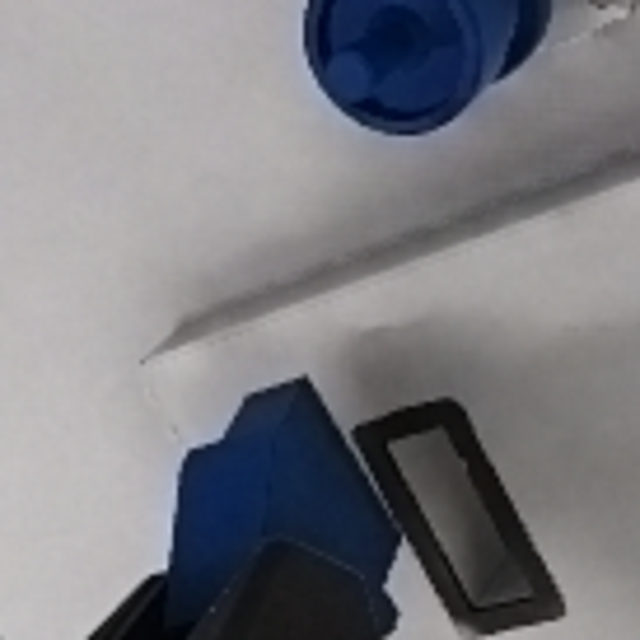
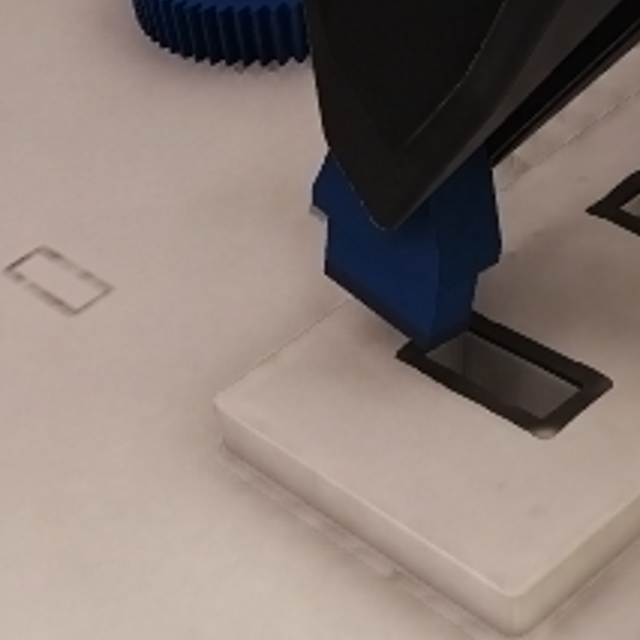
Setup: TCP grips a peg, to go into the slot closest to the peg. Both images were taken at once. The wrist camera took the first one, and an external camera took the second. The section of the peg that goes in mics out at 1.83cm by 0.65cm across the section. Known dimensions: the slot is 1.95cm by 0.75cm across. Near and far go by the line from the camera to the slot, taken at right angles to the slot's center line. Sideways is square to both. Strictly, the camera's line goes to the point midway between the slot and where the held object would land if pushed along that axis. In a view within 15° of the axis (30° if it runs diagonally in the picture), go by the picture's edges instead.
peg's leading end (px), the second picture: (394, 301)
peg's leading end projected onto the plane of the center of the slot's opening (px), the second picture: (399, 350)
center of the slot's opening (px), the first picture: (459, 523)
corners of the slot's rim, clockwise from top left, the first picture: (378, 444), (446, 424), (537, 600), (470, 614)
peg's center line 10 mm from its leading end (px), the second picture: (403, 228)
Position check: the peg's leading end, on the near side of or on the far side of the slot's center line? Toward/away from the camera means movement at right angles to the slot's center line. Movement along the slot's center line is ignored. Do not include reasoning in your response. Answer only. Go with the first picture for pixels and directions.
near side
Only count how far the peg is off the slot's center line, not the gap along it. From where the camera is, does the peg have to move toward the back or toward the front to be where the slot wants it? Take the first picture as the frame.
back
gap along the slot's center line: 0.0074 m
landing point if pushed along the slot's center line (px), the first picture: (359, 427)
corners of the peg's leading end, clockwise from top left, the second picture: (323, 273), (363, 252), (468, 330), (427, 353)
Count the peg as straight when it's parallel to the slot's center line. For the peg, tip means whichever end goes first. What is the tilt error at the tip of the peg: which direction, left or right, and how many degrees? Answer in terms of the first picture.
Left, 11°
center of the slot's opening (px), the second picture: (500, 368)
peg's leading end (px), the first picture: (325, 467)
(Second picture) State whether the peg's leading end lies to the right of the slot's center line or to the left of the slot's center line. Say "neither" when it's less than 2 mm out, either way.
left
